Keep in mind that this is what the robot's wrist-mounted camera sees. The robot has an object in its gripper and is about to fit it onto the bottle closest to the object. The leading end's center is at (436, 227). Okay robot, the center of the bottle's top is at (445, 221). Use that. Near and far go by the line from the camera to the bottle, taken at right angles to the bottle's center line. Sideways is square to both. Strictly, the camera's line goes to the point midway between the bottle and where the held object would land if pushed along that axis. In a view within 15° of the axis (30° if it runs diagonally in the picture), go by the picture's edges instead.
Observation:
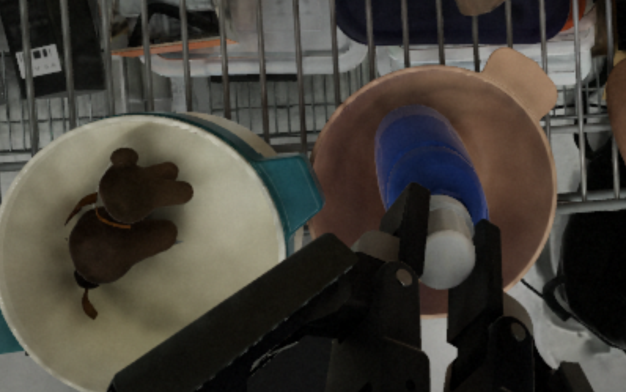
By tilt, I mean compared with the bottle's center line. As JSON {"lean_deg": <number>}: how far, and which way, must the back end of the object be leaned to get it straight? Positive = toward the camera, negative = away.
{"lean_deg": 8}

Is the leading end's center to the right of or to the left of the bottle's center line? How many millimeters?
3.8 mm left

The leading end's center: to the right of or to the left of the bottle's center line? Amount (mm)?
3.8 mm left

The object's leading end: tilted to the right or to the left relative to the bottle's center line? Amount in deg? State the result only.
4 deg right
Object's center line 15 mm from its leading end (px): (441, 247)
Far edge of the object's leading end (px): (450, 257)
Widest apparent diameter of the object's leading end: 71 px
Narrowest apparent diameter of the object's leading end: 64 px
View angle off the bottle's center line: 17 deg
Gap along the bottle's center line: 4.5 mm
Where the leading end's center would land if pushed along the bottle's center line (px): (434, 224)
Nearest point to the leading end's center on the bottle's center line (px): (447, 224)
